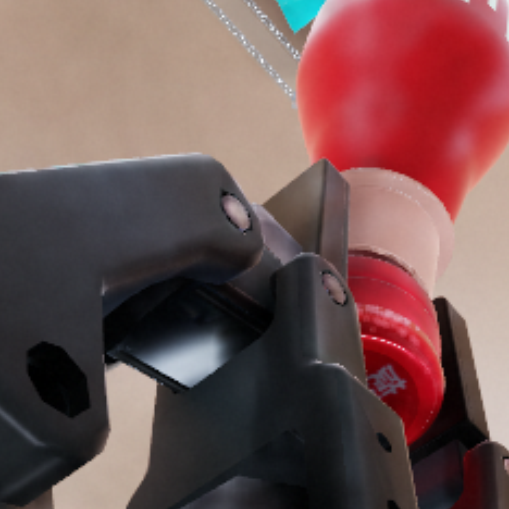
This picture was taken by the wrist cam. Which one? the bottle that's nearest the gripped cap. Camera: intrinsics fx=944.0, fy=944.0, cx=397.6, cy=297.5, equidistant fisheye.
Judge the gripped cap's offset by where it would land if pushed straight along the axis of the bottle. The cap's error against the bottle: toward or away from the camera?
Away
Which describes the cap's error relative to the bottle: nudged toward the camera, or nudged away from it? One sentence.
It's nudged away from the camera.
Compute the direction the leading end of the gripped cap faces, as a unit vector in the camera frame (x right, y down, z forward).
[-0.03, -0.55, 0.84]
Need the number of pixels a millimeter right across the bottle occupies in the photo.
6.1
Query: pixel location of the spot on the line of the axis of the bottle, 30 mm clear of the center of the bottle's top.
[327, 437]
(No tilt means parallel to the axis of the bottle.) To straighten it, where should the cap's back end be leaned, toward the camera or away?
It should be leaned away from the camera.
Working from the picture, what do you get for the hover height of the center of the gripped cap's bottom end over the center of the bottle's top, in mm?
4
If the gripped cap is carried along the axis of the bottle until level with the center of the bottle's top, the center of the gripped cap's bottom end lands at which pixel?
[355, 312]
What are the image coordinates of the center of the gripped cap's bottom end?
[351, 327]
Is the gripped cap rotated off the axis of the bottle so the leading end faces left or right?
Left
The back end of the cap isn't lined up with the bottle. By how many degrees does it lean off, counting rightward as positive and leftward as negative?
+7.3°
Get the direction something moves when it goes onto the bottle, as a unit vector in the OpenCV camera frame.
[0.12, -0.64, 0.76]
